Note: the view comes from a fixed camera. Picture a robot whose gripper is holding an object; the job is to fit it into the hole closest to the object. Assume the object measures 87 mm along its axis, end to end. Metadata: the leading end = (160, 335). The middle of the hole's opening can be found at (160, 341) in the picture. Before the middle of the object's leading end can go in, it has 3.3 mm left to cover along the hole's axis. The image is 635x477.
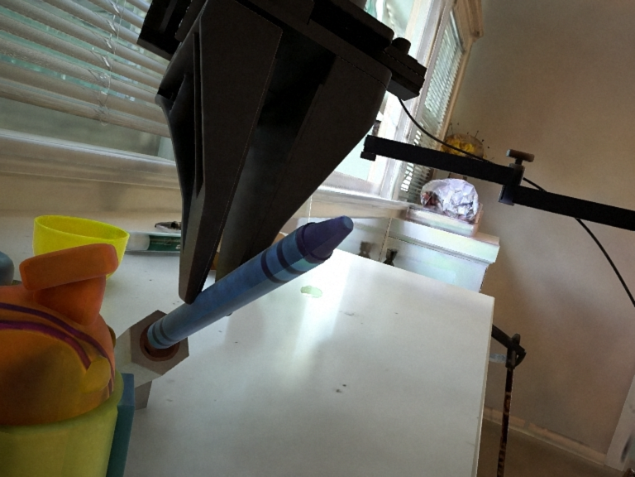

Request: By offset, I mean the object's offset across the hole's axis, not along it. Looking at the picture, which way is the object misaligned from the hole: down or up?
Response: Up

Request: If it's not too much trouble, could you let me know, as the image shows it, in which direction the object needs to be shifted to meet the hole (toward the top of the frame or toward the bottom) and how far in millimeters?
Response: Toward the bottom of the frame, 1.3 mm

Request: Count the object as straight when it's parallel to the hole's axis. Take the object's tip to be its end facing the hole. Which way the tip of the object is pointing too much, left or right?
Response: It points too much to the left.

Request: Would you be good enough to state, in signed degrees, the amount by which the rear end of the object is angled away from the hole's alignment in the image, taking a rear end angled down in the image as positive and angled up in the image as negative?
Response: -4°

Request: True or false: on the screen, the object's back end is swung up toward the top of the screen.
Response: True
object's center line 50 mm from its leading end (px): (244, 285)
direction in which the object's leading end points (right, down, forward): [-0.62, 0.37, 0.69]
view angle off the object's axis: 26 degrees
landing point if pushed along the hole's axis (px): (158, 337)
